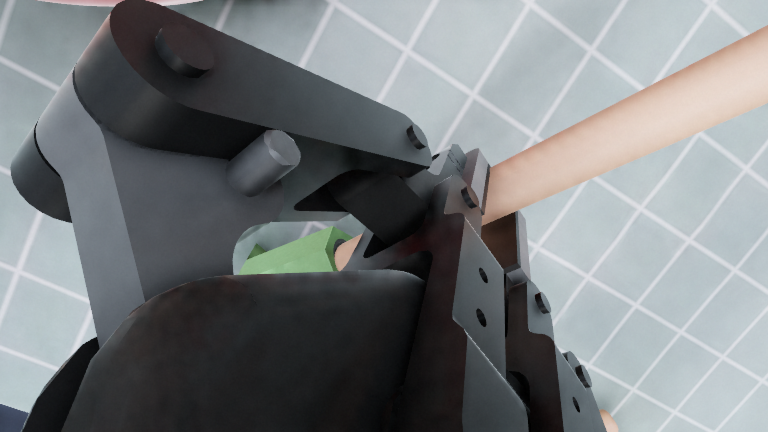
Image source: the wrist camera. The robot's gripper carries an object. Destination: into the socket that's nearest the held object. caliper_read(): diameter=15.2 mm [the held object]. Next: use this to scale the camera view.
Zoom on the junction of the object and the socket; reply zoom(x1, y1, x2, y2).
zoom(290, 220, 390, 320)
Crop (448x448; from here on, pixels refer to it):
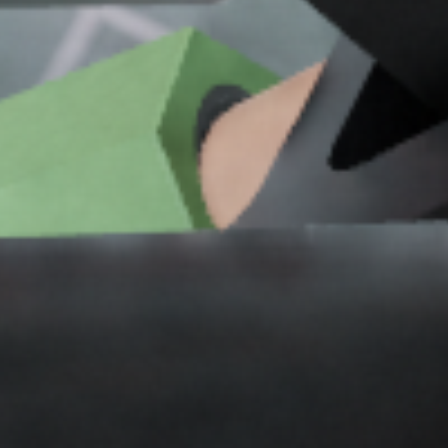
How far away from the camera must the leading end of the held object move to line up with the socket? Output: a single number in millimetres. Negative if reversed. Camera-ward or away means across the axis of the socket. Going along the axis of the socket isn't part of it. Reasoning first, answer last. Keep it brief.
Leading end at (248, 195), socket at (251, 176)
Gap along the axis ≈ 4.6 mm
Pushed straight in, it lands at (205, 210)
Its miss has a component of 54.2 px towards the camera
Scale that way ≈ 5.4 px/mm
Offset = 54.2 / 5.4 = 10.0 mm
Answer: 10.0
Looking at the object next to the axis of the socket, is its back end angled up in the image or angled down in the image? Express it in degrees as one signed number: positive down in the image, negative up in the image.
-4
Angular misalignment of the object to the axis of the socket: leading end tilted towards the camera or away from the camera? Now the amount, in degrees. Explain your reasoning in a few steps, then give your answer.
If it were straight, the object would be seen about 61° from end-on
It's seen about 48° from end-on
Its back end leans 61 - 48 = 13° towards the camera, so its leading end points away from the camera
Answer: 13 degrees away
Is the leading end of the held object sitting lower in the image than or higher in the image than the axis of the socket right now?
Lower
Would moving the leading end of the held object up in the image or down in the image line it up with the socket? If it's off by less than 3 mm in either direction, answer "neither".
neither
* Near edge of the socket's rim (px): (211, 190)
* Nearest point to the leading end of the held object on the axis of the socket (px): (292, 162)
